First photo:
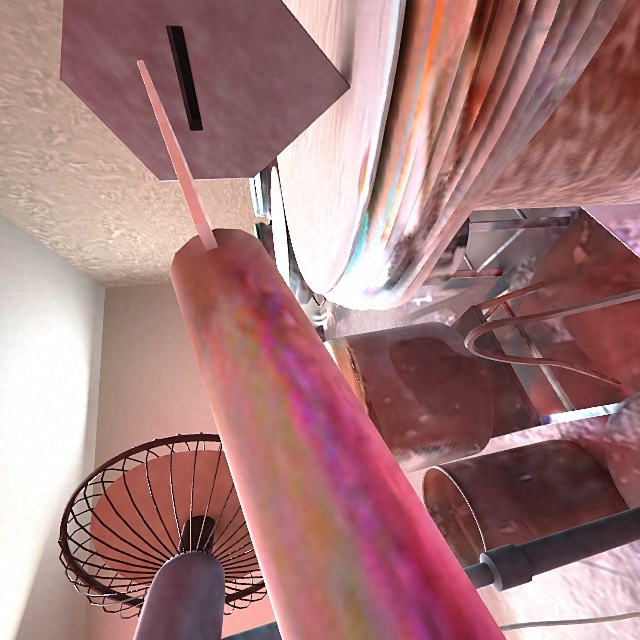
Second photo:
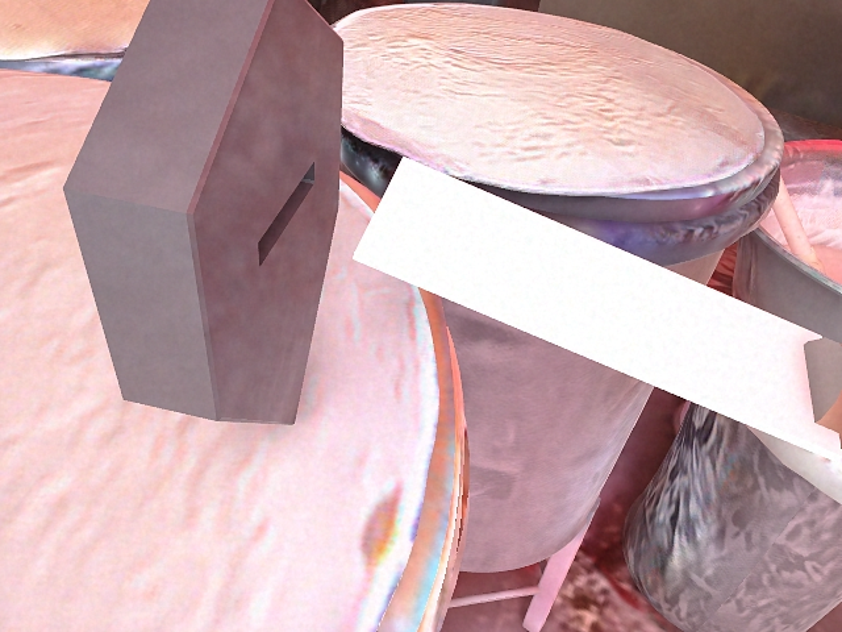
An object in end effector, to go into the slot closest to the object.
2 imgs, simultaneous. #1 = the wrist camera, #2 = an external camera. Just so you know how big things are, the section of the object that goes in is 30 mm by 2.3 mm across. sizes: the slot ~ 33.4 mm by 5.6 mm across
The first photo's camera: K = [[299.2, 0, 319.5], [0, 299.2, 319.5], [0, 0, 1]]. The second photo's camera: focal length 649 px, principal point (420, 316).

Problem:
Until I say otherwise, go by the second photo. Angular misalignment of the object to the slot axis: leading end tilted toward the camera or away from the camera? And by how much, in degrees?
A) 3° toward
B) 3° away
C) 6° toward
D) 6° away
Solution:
C

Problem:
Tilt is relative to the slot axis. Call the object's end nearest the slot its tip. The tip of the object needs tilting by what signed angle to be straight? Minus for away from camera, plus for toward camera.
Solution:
-6°

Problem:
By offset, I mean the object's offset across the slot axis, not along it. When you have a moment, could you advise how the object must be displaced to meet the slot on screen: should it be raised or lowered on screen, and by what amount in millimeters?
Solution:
Lowered, 4.7 mm

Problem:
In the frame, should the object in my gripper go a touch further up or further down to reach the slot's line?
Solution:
down

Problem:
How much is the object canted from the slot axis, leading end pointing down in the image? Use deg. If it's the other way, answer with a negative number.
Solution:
-12

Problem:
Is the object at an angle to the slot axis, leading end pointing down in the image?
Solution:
No

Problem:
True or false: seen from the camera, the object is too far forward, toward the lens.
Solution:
True

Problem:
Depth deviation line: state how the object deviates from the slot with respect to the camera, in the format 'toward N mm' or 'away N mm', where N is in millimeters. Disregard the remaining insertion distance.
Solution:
toward 8.5 mm

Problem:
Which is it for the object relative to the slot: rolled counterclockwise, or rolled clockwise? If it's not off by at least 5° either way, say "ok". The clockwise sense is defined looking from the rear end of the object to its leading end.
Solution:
Counterclockwise
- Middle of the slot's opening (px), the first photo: (186, 83)
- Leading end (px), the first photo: (162, 112)
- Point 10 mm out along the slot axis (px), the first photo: (185, 90)
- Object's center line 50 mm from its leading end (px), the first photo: (190, 176)
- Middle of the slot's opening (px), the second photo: (289, 210)
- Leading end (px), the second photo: (379, 203)
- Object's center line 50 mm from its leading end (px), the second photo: (616, 308)
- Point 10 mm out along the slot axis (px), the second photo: (336, 219)
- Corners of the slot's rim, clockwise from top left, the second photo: (314, 160), (314, 183), (259, 267), (257, 243)
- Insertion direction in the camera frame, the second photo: [-0.98, -0.21, 0.07]
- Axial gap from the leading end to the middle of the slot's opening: 19.7 mm
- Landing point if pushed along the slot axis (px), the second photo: (280, 184)
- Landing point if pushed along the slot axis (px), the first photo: (167, 97)
